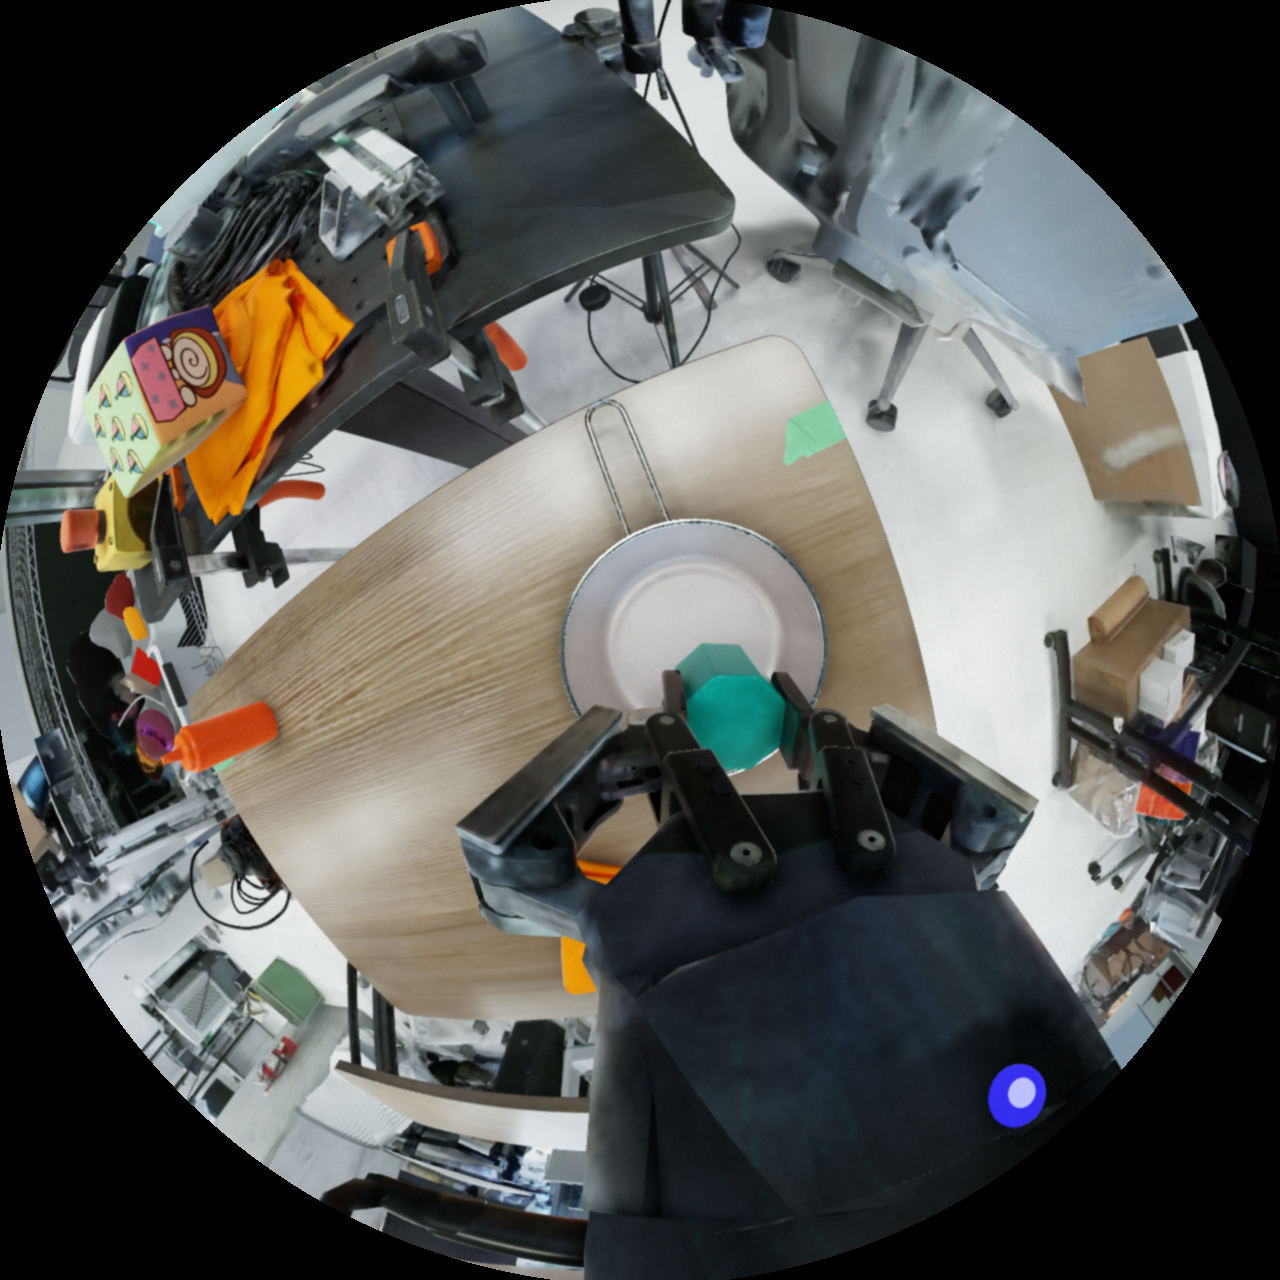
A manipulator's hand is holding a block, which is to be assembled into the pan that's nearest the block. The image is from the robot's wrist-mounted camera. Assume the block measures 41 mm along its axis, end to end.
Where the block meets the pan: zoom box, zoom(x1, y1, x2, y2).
zoom(430, 390, 960, 920)
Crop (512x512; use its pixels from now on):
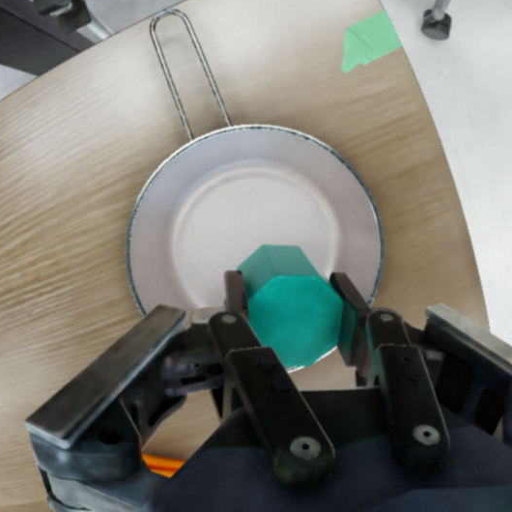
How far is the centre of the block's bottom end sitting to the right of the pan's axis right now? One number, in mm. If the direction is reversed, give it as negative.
+6.8
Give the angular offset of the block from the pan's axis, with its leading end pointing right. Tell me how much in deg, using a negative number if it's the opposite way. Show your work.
Leading end at x=277, y=283
30 mm back along its center line: x=289, y=311
If it were straight, that would be at x=284, y=307
The difference has a component of 3.0 px right
At about 2.61 px/mm, that's 3.0 / 2.61 = 1.1 mm
Its rear end leans asin(1.1 / 30) = 2° that way, so its leading end points left
Answer: -2
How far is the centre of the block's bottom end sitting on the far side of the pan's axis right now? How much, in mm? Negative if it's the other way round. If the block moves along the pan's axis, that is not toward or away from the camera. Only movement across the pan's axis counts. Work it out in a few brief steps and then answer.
Leading end at x=277, y=283, pan at x=256, y=260
Gap along the axis ≈ 28.9 mm
Pushed straight in, it lands at x=272, y=267
Its miss has a component of 10.6 px to the far side
Scale that way ≈ 1.89 px/mm
Offset = 10.6 / 1.89 = 5.6 mm
Answer: +5.6
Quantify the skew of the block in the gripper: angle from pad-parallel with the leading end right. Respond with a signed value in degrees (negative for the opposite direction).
0
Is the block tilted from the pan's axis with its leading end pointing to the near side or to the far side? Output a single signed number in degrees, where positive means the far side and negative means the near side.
-4
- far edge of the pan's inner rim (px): x=285, y=369
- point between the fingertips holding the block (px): x=284, y=291
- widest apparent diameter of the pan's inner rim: 249 px
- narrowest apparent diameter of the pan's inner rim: 241 px
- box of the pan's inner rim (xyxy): [131, 130, 379, 373]
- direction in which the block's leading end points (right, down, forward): [0.02, -0.26, 0.97]
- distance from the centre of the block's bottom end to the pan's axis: 8.8 mm
